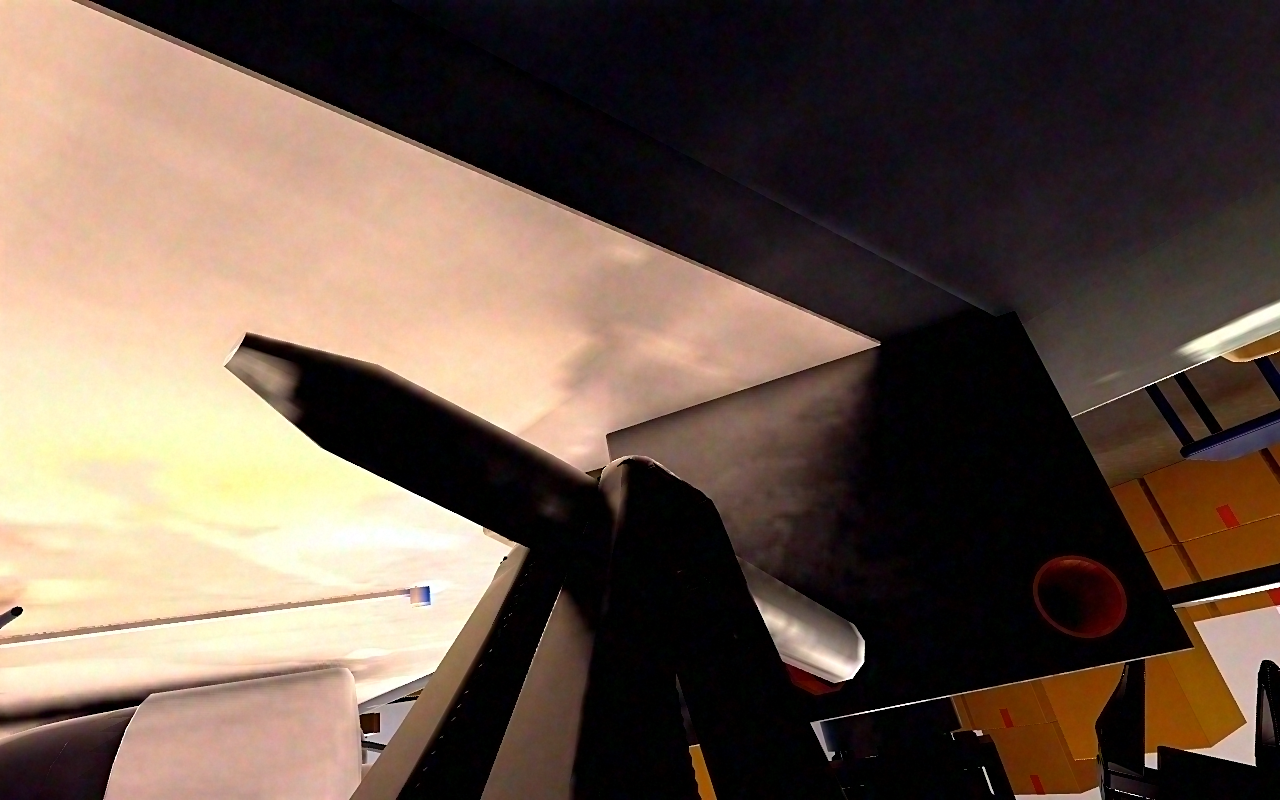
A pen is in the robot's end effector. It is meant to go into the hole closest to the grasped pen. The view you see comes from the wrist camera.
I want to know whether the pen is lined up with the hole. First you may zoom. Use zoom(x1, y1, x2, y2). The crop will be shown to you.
zoom(740, 560, 950, 770)
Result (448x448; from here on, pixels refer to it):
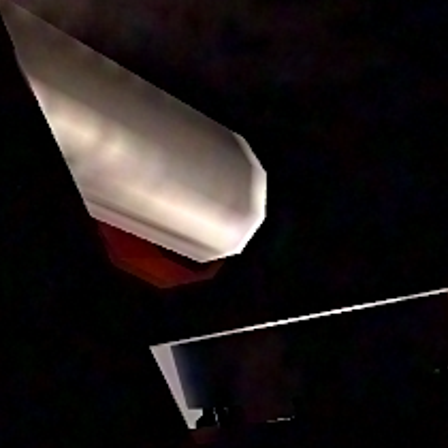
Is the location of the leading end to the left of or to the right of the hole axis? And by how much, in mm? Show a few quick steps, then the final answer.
Leading end at [205, 191], hole at [162, 200]
Gap along the axis ≈ 4.1 mm
Pushed straight in, it lands at [210, 194]
Its miss has a component of 48.0 px to the right
Scale that way ≈ 13.72 px/mm
Offset = 48.0 / 13.72 = 3.5 mm
Answer: 3.5 mm right
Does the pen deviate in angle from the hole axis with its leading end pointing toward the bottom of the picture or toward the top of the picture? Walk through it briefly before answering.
Leading end at [205, 191]
10 mm back along its center line: [134, 156]
If it were straight, that would be at [190, 186]
The difference has a component of 31.8 px toward the top of the picture
At about 15.97 px/mm, that's 31.8 / 15.97 = 2.0 mm
Its rear end leans asin(2.0 / 10) = 12° that way, so its leading end points toward the bottom of the picture
Answer: Down
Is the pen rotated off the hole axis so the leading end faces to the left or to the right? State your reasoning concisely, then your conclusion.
Leading end at [205, 191]
10 mm back along its center line: [134, 156]
If it were straight, that would be at [190, 186]
The difference has a component of 55.1 px to the left
At about 15.28 px/mm, that's 55.1 / 15.28 = 3.6 mm
Its rear end leans asin(3.6 / 10) = 21° that way, so its leading end points to the right
Answer: Right
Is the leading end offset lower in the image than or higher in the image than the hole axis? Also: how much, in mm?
0.4 mm higher
